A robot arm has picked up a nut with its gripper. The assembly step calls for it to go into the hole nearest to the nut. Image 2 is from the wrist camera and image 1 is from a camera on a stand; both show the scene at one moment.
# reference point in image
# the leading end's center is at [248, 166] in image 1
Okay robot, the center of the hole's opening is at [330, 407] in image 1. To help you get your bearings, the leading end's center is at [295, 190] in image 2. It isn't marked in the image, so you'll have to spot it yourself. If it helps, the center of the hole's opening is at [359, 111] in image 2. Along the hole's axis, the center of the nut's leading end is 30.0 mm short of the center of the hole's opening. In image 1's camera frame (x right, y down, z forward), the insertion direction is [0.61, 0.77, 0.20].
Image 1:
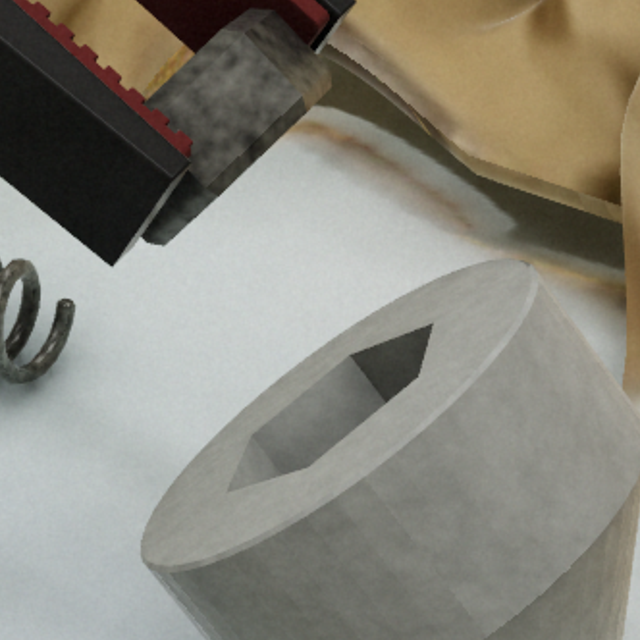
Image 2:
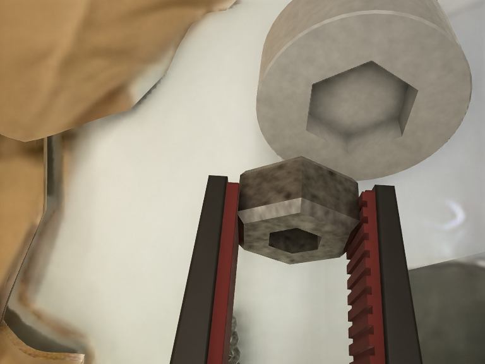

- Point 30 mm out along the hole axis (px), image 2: [368, 181]
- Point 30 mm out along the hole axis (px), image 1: [193, 229]
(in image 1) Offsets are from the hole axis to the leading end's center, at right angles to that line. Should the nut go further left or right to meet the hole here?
left
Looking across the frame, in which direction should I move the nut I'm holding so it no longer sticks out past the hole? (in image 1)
To the left.
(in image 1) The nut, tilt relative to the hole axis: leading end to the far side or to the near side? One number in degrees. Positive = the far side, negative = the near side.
-7
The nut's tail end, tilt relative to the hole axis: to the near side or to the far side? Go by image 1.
Far side
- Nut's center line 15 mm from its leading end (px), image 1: [173, 85]
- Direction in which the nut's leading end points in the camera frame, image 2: [0.09, -0.83, 0.55]
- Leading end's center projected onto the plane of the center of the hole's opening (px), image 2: [296, 122]
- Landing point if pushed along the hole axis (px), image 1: [376, 335]
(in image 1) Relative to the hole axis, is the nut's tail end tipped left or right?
Left
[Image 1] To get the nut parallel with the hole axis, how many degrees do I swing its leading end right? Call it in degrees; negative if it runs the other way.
-6
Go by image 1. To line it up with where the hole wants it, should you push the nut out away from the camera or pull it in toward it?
Pull in
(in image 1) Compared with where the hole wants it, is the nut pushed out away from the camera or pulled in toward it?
Pushed out
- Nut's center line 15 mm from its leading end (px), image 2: [294, 239]
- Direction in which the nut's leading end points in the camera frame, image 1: [0.69, 0.72, 0.07]
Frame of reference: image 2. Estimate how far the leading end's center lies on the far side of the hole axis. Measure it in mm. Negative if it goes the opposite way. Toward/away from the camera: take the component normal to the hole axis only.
2.1
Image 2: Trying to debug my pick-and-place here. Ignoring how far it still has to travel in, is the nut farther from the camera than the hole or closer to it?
Farther
